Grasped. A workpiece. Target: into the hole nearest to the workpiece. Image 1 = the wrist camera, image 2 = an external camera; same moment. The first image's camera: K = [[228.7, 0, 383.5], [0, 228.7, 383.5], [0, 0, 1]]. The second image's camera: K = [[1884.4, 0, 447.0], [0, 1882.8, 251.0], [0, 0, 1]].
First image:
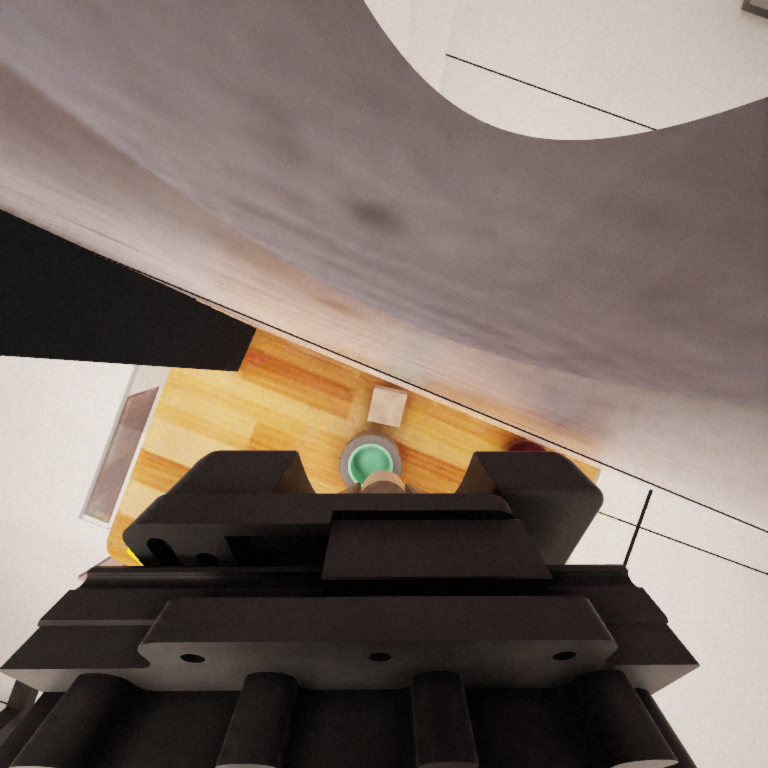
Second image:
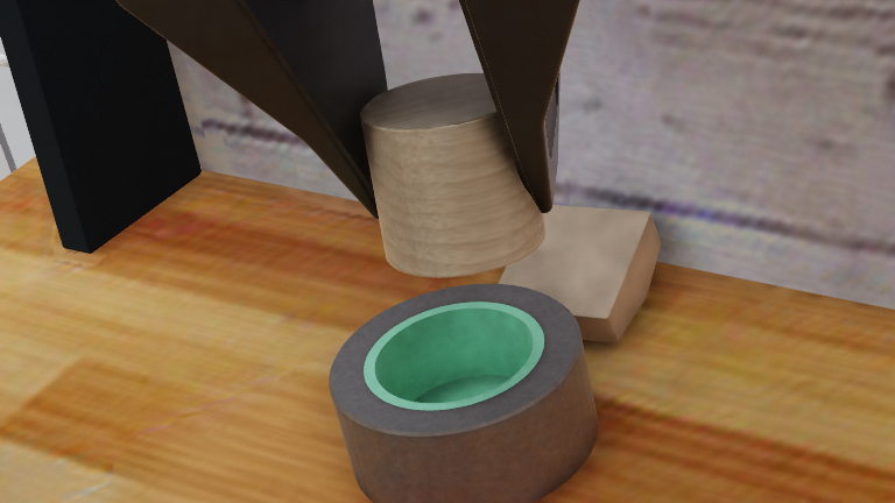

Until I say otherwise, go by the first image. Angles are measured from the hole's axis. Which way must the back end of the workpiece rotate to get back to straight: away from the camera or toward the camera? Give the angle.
Away from the camera, 9°

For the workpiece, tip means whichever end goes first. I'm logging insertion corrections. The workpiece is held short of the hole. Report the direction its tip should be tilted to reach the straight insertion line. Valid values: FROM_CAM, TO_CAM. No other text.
TO_CAM

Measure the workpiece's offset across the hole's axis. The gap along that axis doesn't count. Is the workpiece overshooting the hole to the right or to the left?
right

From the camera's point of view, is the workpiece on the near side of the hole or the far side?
The far side.

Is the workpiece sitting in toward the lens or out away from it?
out

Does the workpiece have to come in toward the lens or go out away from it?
in
